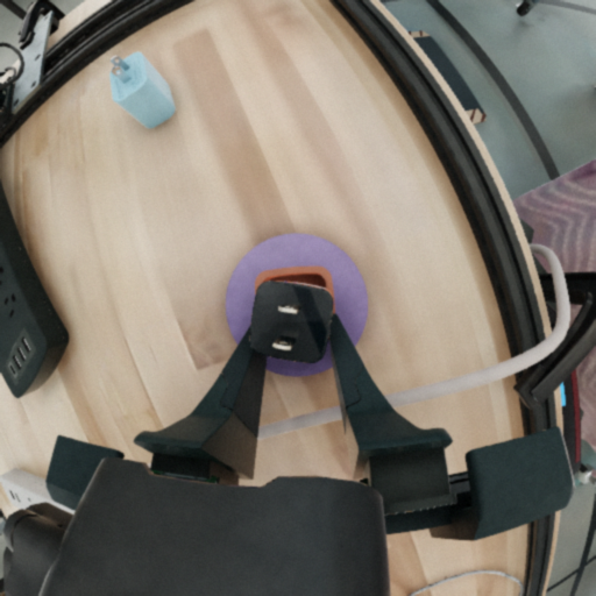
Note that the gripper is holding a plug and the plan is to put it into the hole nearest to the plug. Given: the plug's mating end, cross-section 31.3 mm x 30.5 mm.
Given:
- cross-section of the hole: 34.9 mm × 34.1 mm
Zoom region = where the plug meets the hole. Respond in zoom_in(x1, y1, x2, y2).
zoom_in(240, 230, 400, 390)
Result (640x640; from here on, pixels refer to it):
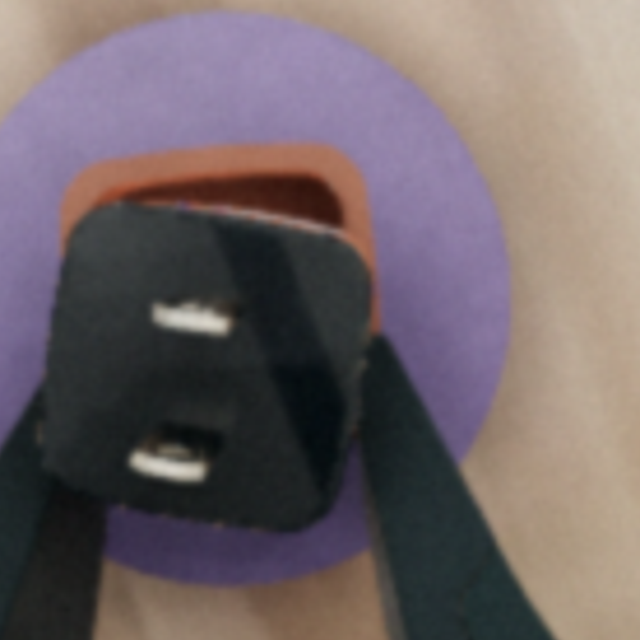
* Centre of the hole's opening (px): x=218, y=303
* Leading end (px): x=238, y=330
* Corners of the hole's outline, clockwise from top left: x=79, y=183, x=342, y=162, x=360, y=424, x=99, y=438
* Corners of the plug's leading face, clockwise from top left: x=137, y=192, x=378, y=233, x=338, y=467, x=102, y=424
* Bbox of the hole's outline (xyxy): [79, 162, 360, 438]
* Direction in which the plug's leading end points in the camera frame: [0.10, -0.05, 0.99]
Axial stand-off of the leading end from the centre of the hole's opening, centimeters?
Hard to tell from nearly end-on: roughly 0.00 to 0.80 cm. A look from the side would settle it.
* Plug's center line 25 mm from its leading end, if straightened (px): x=215, y=349
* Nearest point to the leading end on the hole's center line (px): x=216, y=304
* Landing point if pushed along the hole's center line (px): x=240, y=328
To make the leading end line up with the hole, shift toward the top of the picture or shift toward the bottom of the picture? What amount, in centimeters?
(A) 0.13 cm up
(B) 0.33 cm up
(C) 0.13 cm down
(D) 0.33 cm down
B
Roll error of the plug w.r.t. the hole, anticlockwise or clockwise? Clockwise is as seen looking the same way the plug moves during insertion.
Clockwise
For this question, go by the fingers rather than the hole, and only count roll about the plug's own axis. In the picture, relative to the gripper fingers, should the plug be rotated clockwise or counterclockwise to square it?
It should be rotated counterclockwise.
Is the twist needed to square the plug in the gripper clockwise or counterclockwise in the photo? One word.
counterclockwise
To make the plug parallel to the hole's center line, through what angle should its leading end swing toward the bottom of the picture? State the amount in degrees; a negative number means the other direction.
+1.0
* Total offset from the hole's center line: 0.44 cm
